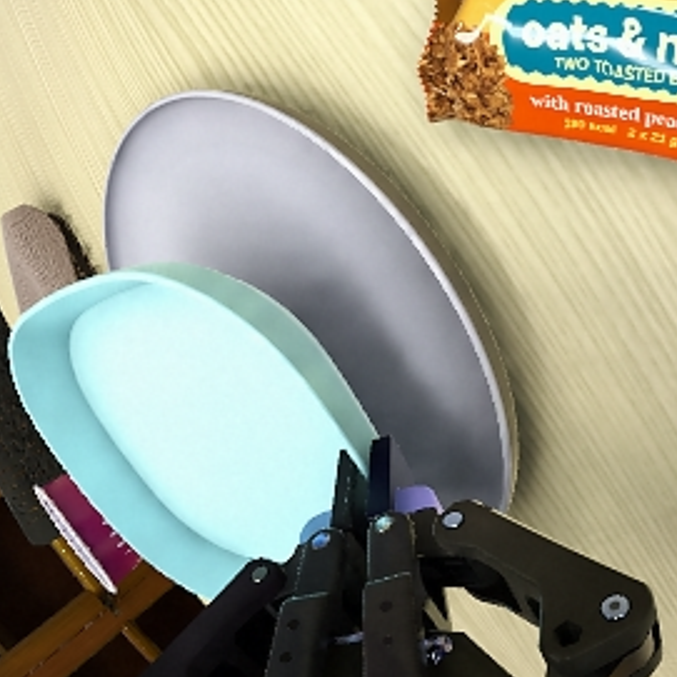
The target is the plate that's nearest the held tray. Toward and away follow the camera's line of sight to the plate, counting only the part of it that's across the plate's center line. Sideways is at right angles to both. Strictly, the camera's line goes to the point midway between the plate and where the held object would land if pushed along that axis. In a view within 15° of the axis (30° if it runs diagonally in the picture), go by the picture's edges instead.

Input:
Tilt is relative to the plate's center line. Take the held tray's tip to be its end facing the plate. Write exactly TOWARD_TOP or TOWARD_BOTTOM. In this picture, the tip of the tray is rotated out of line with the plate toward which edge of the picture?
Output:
TOWARD_TOP
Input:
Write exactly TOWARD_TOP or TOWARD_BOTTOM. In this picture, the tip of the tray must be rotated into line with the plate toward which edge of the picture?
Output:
TOWARD_BOTTOM
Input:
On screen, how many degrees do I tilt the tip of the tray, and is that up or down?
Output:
11°, down
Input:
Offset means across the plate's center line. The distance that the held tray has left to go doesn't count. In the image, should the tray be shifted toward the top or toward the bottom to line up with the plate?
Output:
Toward the top
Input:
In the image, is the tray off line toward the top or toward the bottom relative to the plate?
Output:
Toward the bottom
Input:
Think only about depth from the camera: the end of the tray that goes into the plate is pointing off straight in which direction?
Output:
Away from the camera
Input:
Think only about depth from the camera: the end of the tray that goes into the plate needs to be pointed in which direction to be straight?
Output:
Toward the camera
